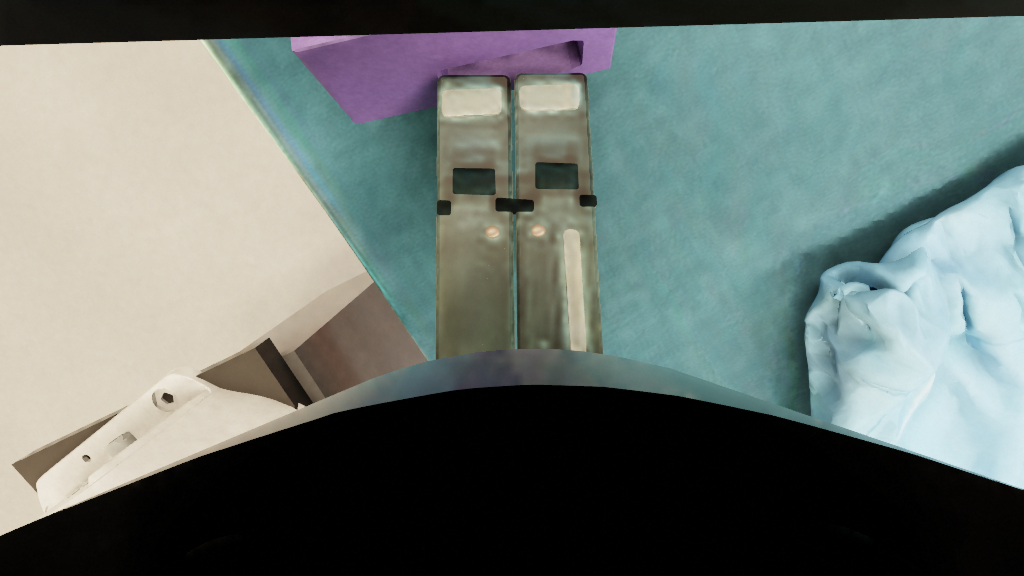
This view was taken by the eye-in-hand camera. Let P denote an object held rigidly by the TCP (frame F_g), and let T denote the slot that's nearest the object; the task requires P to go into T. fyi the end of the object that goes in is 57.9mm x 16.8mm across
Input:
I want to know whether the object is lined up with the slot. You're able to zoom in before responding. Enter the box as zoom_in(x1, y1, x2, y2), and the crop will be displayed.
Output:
zoom_in(230, 0, 710, 480)
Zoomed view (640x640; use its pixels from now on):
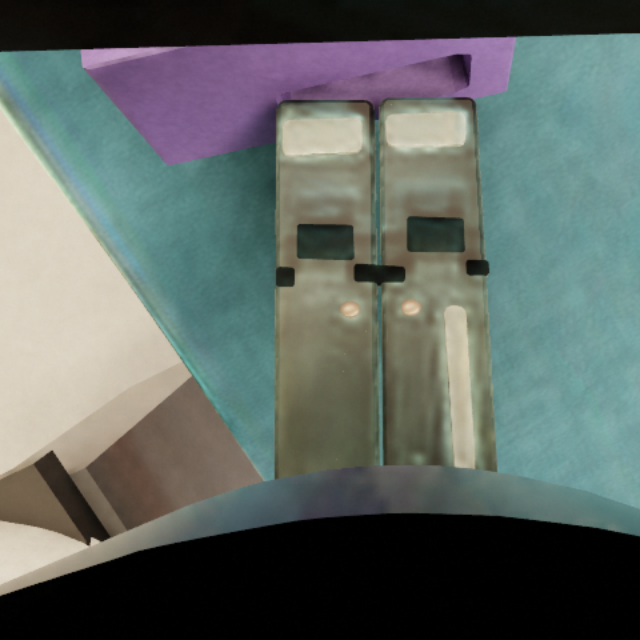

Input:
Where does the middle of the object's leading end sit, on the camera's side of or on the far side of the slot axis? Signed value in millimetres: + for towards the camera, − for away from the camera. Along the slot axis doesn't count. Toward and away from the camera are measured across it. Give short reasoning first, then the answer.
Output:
Leading end at (376, 111), slot at (374, 92)
Gap along the axis ≈ 8.0 mm
Pushed straight in, it lands at (372, 87)
Its miss has a component of 5.3 px towards the camera
Scale that way ≈ 2.13 px/mm
Offset = 5.3 / 2.13 = 2.5 mm
Answer: 2.5

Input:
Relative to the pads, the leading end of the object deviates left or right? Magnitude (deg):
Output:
right, 1°

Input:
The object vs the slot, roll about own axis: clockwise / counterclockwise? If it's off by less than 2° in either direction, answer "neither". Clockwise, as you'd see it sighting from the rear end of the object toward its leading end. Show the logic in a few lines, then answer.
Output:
Across its leading end, its midline runs from (281, 112) to (471, 109)
Matched to the slot, that would run from (283, 118) to (472, 103)
So it's rolled about 5° clockwise
Answer: clockwise
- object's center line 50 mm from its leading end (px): (378, 271)
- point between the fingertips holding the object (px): (388, 575)
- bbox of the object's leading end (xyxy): [277, 93, 474, 127]
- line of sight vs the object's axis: 56°
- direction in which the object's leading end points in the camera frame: [-0.01, -0.98, 0.17]
